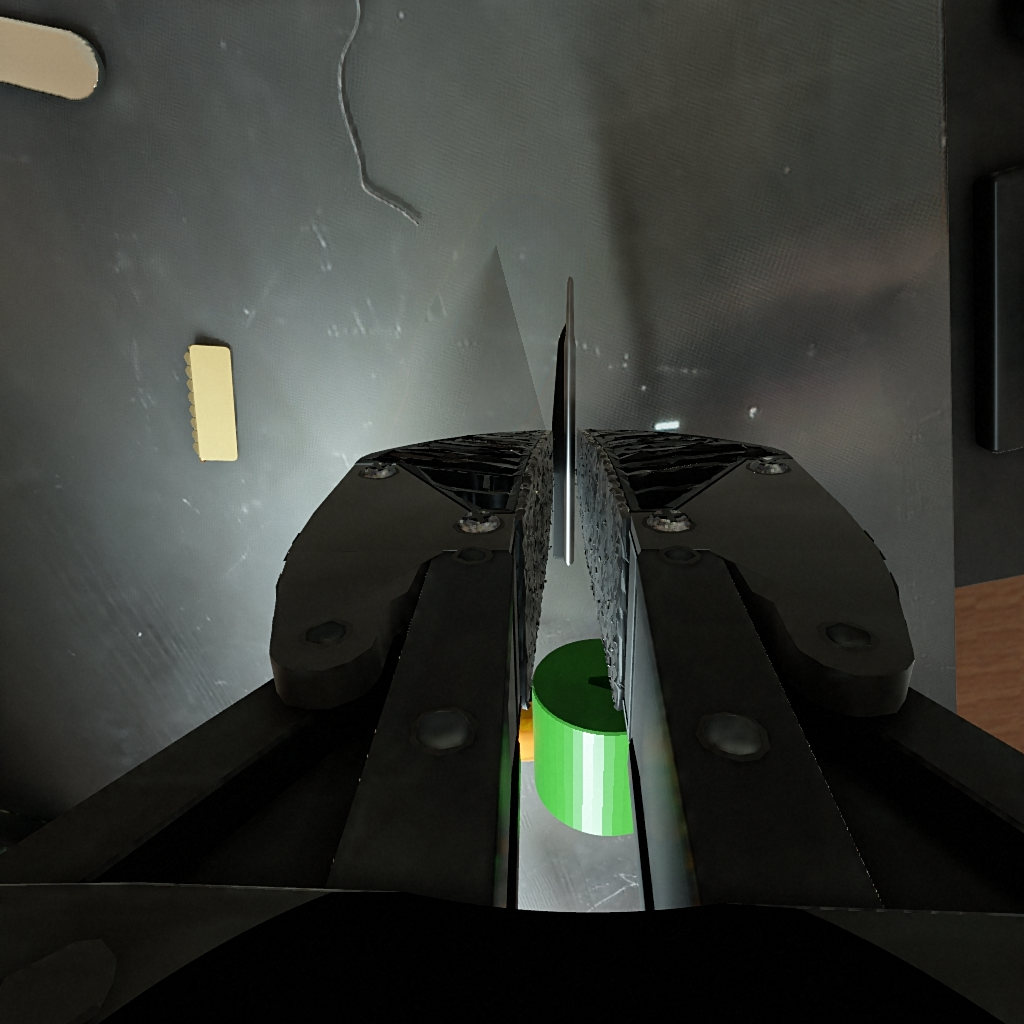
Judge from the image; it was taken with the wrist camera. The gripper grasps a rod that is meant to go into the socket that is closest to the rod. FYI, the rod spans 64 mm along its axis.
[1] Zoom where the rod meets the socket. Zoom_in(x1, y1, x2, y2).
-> zoom_in(380, 490, 710, 820)
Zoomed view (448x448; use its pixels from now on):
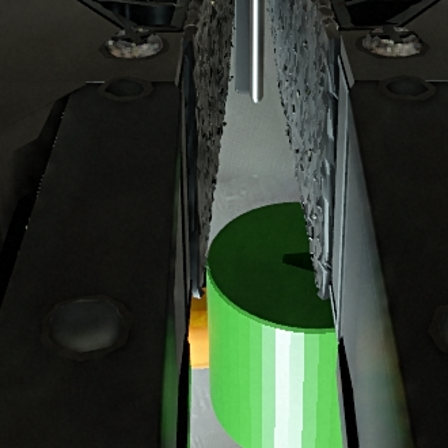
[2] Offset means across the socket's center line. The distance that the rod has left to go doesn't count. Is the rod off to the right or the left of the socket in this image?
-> The left
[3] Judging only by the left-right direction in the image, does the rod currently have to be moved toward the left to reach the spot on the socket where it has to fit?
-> No
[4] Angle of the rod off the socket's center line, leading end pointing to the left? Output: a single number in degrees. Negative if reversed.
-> 1
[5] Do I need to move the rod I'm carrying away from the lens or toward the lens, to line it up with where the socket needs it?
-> I need to move it toward the lens.
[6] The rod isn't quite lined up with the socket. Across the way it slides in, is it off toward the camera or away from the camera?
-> away
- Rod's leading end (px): (249, 99)
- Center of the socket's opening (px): (306, 258)
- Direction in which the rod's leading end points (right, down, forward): [0.03, 0.90, 0.44]
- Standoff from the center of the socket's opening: 28 mm
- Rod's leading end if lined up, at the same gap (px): (309, 121)
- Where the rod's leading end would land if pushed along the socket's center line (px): (250, 231)
